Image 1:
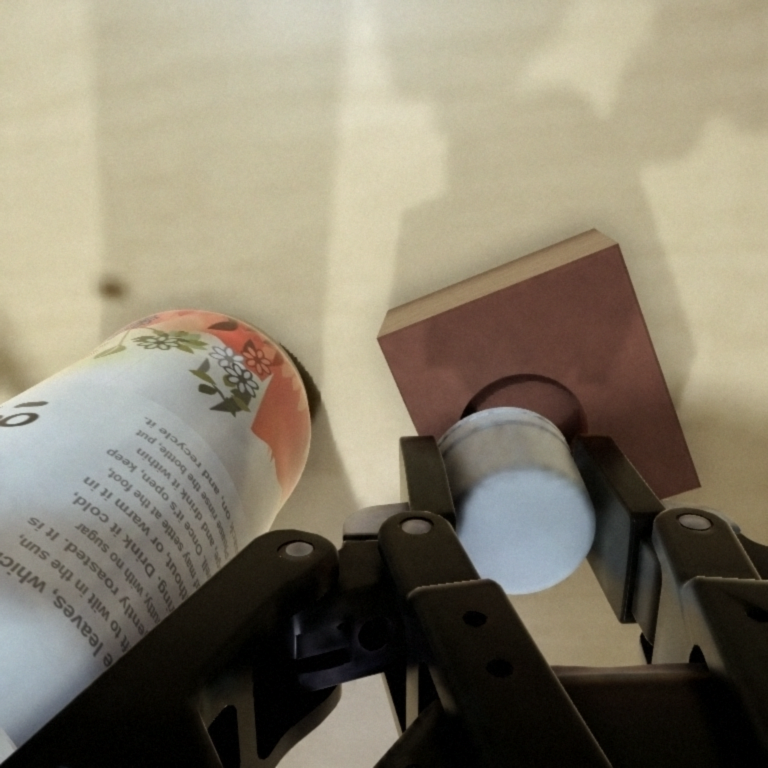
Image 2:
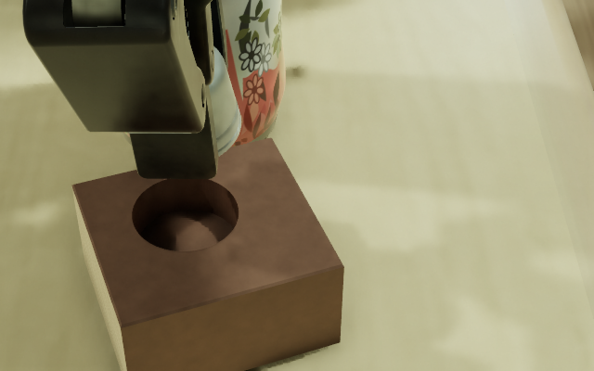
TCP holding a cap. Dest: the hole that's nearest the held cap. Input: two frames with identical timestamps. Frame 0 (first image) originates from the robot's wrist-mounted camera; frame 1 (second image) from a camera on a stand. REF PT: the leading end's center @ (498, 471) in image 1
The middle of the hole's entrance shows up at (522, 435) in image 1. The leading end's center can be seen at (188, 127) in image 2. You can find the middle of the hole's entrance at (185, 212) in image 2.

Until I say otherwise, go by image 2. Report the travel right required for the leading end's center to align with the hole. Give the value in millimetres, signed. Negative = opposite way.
-2.8
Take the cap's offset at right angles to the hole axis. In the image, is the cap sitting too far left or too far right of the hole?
Right
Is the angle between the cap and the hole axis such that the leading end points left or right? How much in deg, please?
right, 7°
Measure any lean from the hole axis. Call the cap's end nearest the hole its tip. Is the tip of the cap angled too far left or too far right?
Too far right
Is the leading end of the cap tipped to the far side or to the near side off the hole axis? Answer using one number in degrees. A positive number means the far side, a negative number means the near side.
6
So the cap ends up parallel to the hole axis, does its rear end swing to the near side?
no
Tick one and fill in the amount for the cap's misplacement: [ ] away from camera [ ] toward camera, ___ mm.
Away from camera, 7.0 mm
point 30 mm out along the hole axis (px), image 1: (533, 484)
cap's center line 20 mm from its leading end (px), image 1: (515, 521)
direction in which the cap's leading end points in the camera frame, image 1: [-0.03, -0.39, 0.92]
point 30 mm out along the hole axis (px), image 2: (179, 135)
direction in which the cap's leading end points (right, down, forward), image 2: [0.10, 0.65, 0.75]
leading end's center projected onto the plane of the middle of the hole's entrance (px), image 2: (193, 196)
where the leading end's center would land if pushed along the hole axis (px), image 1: (492, 428)
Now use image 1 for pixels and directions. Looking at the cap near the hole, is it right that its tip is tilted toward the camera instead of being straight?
Yes
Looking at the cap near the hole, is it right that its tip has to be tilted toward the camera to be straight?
No
